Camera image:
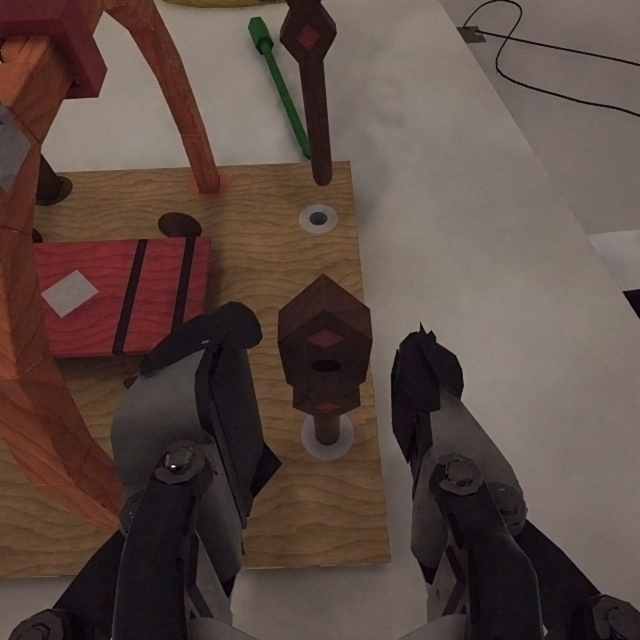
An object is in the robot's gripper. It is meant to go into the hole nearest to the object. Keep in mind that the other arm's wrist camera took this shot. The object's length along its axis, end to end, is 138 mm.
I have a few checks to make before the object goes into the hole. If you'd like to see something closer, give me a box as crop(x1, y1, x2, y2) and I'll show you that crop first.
crop(280, 110, 420, 250)
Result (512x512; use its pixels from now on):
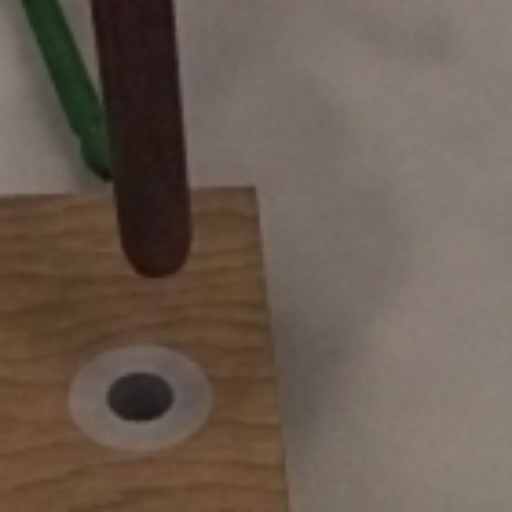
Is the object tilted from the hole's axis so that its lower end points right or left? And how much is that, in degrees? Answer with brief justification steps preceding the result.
Lower end at (158, 260)
30 mm back along its center line: (139, 76)
If it were straight, that would be at (155, 86)
The difference has a component of 15.6 px left
At about 7.35 px/mm, that's 15.6 / 7.35 = 2.1 mm
Its top leans asin(2.1 / 30) = 4° that way, so its lower end points right
Answer: Right, 4 degrees
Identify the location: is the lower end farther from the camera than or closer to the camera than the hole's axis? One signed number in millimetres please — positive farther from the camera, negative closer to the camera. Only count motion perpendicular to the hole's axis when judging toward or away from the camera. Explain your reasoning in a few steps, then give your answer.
Lower end at (158, 260), hole at (140, 397)
Gap along the axis ≈ 28.0 mm
Pushed straight in, it lands at (161, 392)
Its miss has a component of 3.6 px farther from the camera
Scale that way ≈ 4.4 px/mm
Offset = 3.6 / 4.4 = 0.8 mm
Answer: 0.8
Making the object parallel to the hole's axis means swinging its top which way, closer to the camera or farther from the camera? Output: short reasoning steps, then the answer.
If it were straight, the object would be seen about 49° from end-on
It's seen about 53° from end-on
Its top leans 53 - 49 = 4° farther from the camera, so its lower end points closer to the camera
Answer: Closer
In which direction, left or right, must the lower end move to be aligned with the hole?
Left
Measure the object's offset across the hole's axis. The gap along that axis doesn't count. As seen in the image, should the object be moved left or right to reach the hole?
Left
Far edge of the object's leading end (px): (158, 241)
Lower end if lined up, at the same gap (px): (135, 265)
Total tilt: 6 degrees
